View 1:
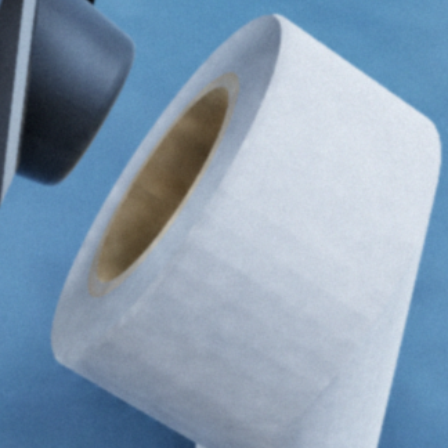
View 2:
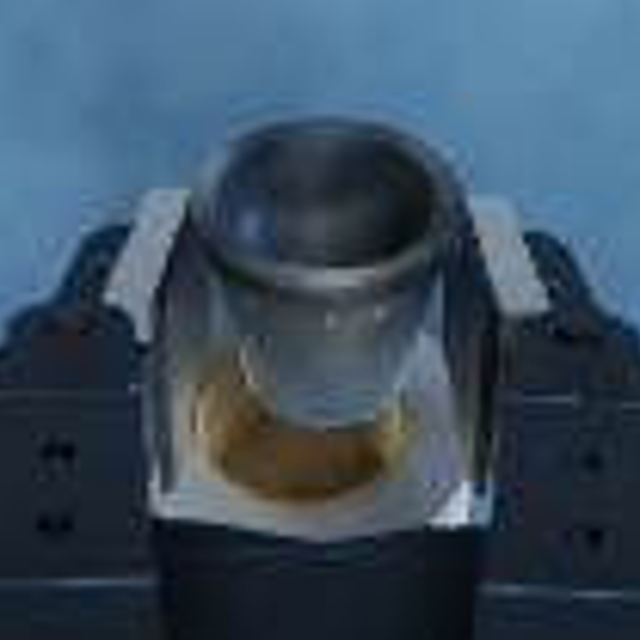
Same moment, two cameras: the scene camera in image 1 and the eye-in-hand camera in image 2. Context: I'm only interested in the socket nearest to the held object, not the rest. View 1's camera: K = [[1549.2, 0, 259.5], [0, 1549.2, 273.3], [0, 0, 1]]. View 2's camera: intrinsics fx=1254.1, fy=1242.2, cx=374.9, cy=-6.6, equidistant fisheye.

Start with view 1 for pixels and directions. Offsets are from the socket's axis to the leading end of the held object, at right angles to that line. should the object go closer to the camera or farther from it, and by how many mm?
closer to the camera, 3 mm
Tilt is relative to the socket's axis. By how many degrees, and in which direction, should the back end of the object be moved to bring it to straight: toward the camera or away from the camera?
2.6°, toward the camera
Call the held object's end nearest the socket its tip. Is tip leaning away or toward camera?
toward
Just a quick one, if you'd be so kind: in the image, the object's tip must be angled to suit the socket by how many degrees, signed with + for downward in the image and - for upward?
+2.8°
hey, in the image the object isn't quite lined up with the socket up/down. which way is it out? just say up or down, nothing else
up
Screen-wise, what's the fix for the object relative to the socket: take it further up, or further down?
Take it further down on the screen.
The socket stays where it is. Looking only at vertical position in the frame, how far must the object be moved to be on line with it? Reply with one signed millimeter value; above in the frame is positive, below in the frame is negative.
-3 mm
